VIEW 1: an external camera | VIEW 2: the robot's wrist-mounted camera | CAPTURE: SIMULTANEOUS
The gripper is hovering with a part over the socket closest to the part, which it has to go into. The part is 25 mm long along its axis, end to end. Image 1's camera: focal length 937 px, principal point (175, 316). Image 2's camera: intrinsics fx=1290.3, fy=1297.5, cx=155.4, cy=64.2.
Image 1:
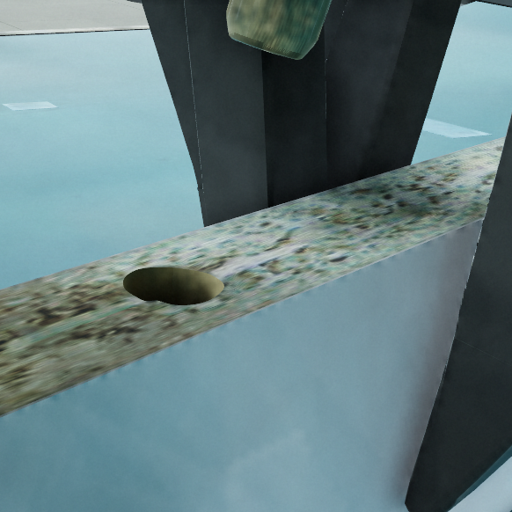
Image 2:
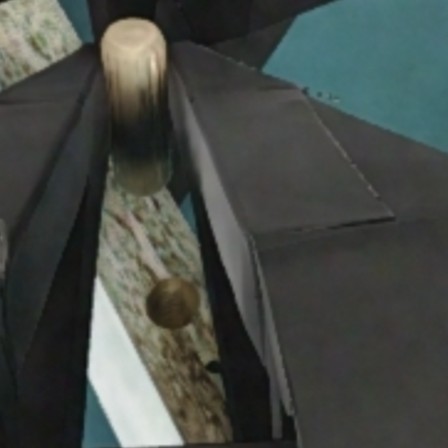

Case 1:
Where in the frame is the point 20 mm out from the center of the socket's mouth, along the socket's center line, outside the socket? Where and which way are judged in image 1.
(191, 37)
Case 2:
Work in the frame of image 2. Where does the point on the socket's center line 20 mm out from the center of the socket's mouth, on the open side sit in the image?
(169, 225)
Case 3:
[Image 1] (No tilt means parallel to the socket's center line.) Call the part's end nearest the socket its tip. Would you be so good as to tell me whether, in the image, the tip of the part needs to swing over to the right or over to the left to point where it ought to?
It needs to swing 13° over to the right.
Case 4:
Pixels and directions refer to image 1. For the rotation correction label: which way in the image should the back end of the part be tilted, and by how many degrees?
Left, 13°
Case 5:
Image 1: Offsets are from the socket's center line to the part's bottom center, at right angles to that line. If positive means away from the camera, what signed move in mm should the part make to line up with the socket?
-6 mm
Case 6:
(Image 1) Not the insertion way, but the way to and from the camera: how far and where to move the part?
6 mm closer to the camera
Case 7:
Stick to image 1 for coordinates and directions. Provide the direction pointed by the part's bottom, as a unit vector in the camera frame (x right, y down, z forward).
[-0.29, 0.90, 0.33]
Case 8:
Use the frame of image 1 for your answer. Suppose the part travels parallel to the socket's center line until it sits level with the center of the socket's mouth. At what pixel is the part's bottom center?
(242, 261)
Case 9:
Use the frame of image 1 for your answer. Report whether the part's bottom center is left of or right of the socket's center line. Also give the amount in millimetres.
Right, 6 mm
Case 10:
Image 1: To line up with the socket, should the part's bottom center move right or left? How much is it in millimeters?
Left, 6 mm
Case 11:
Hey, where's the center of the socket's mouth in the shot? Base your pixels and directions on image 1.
(174, 285)
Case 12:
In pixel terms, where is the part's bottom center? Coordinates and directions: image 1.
(264, 50)
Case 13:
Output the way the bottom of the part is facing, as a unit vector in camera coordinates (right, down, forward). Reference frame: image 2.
[0.05, 0.81, 0.59]
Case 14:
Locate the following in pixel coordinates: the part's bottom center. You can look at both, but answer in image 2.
(143, 183)
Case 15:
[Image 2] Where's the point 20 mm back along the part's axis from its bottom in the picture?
(134, 61)
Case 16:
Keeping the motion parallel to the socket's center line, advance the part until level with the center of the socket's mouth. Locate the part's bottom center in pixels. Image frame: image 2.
(148, 255)
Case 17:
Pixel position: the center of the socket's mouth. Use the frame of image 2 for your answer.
(172, 302)
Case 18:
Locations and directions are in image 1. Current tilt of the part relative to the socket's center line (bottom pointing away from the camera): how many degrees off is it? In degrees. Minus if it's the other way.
-7
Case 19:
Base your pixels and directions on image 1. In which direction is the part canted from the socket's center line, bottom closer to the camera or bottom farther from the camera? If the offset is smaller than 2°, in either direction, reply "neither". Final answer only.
Closer
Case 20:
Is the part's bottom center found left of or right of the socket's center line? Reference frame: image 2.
Left
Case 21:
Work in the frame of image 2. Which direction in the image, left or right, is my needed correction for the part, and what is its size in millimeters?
Right, 3 mm
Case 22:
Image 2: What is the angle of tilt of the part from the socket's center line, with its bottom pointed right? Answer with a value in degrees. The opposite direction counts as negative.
1
